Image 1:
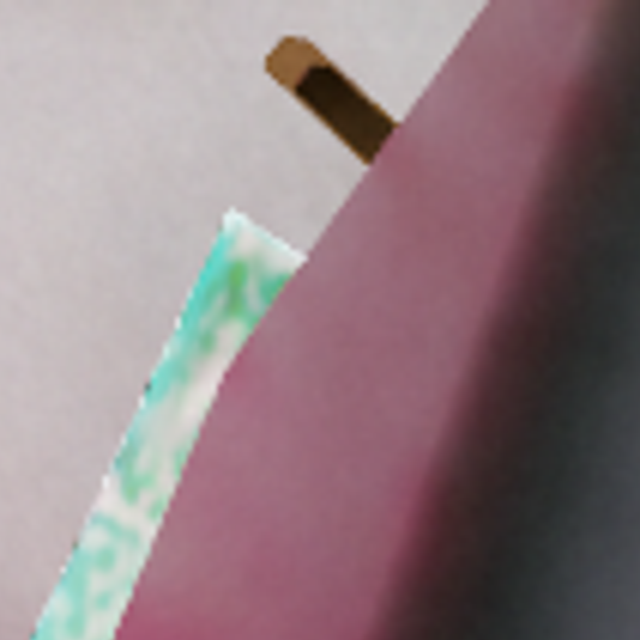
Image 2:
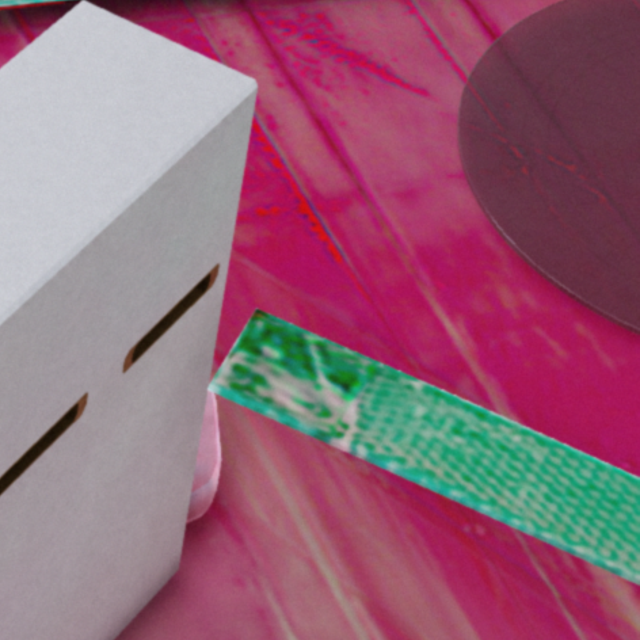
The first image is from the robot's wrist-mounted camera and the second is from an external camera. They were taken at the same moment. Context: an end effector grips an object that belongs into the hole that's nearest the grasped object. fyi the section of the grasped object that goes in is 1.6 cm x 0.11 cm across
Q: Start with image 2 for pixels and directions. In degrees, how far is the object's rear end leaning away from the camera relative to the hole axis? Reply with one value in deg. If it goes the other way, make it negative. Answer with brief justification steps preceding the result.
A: If it were straight, the object would be seen about 72° from end-on
It's seen about 84° from end-on
Its rear end leans 84 - 72 = 12° further from the camera, so its leading end points nearer to the camera
Final answer: 12
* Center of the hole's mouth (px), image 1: (423, 183)
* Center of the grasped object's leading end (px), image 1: (346, 292)
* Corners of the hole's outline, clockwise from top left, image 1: (316, 53), (557, 279), (527, 309), (289, 87)
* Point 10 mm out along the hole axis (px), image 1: (334, 309)
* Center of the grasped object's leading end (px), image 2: (232, 348)
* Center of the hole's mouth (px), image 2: (171, 317)
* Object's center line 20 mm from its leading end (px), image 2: (382, 420)
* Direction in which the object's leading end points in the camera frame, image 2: [-0.88, -0.44, 0.18]
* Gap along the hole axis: 8.7 mm
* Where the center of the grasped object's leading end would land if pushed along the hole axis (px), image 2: (171, 317)
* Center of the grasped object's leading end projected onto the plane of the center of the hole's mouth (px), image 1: (423, 183)
